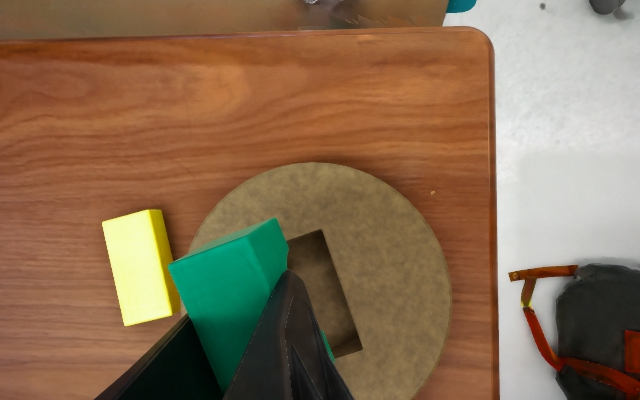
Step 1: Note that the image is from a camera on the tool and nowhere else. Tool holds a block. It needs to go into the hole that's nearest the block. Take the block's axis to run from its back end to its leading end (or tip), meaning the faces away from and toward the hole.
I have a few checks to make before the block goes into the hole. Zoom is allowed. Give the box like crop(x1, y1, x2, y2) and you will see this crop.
crop(160, 110, 440, 390)
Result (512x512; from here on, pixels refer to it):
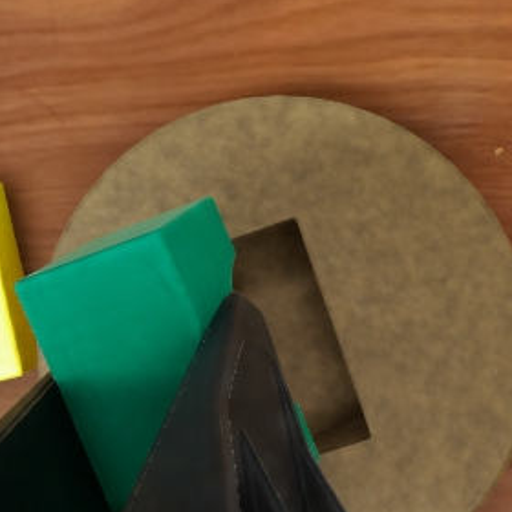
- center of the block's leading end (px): [206, 348]
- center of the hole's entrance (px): [278, 344]
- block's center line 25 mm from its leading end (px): [162, 408]
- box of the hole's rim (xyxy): [188, 216, 372, 474]
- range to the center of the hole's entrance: 18.6 cm
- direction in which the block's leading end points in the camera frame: [0.18, -0.15, 0.97]
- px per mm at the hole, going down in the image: 3.7
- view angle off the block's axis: 30 degrees
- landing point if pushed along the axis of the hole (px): [236, 312]

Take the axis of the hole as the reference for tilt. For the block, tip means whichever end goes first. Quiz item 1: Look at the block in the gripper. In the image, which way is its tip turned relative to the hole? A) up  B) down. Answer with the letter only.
A

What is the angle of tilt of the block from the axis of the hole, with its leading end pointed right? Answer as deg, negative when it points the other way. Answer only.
6

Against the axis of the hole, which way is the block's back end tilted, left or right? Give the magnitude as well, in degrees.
left, 6 degrees

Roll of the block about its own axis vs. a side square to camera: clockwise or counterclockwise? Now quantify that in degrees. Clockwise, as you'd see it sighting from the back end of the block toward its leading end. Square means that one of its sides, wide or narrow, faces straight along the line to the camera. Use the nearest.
clockwise, 33 degrees

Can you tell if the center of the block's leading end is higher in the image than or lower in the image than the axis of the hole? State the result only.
higher

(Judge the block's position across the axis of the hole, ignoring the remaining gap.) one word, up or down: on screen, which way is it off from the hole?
up
